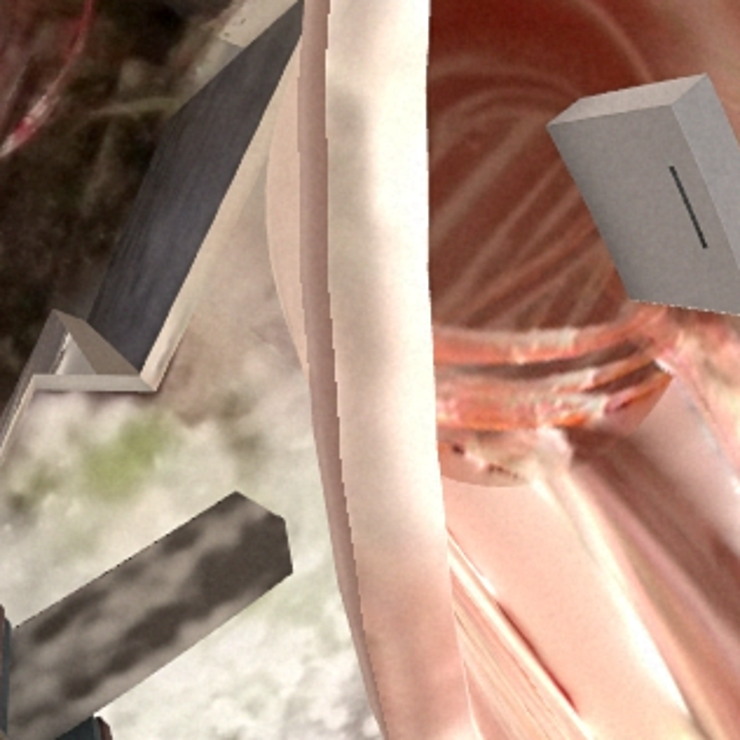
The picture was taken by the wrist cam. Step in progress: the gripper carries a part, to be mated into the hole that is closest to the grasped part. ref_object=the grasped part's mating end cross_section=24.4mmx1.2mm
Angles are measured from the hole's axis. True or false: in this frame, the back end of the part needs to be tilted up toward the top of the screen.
False
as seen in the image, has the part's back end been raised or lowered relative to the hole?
it's been raised.
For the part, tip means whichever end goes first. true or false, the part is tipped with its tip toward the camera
true
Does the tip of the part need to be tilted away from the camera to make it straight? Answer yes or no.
yes
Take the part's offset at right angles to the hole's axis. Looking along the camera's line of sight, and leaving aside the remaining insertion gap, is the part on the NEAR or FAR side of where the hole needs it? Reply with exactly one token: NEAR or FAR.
NEAR
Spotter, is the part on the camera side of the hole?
Yes
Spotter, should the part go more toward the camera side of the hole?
No
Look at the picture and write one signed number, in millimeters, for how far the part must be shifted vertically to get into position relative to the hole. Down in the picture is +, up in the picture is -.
+6 mm
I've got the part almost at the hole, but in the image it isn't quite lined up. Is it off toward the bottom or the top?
top
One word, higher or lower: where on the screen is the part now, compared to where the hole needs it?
higher
